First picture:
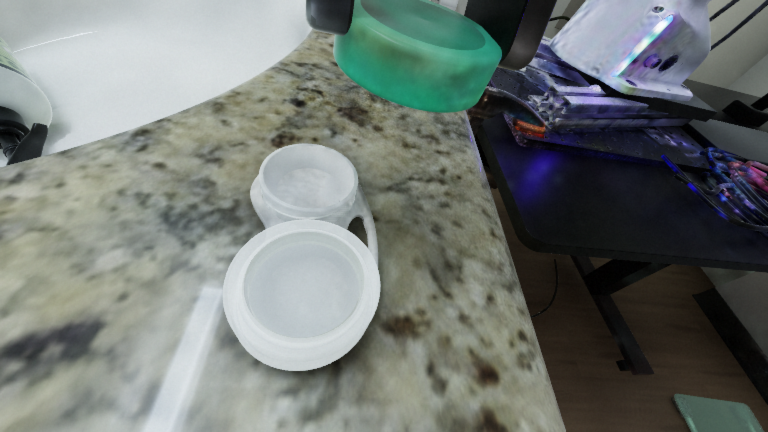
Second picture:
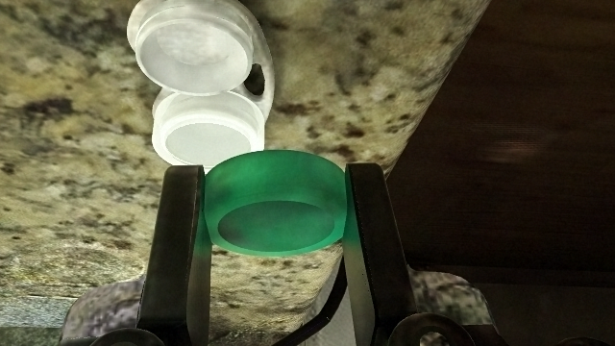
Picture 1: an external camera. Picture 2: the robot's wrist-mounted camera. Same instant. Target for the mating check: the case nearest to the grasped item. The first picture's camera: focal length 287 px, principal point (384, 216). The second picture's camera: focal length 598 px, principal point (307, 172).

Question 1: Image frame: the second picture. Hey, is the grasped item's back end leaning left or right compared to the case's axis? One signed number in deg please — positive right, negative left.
1
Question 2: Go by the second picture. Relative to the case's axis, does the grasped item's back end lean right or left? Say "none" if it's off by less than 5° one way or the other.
none
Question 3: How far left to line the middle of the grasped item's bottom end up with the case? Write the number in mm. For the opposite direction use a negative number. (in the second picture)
18.8
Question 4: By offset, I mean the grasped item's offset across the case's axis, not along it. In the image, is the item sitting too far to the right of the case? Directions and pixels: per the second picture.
Yes
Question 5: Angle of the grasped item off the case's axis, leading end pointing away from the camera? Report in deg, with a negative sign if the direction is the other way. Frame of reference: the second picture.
1
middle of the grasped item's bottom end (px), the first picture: (409, 69)
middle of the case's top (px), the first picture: (310, 173)
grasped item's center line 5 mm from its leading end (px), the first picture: (417, 43)
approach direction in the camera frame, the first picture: [-0.22, 0.61, 0.76]
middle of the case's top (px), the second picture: (194, 61)
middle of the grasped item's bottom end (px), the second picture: (275, 189)
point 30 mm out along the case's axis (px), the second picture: (185, 172)
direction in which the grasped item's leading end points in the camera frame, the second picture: [-0.05, -0.86, 0.51]
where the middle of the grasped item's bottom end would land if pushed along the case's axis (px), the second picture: (275, 66)
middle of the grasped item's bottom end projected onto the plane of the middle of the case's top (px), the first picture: (376, 183)
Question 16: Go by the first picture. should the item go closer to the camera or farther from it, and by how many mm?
closer to the camera, 1.0 mm
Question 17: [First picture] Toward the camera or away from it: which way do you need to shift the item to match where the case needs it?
Toward
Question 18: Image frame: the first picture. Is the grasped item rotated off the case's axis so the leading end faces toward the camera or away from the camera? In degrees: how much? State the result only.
toward, 1°
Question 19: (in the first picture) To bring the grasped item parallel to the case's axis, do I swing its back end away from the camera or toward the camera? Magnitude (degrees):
toward, 1°
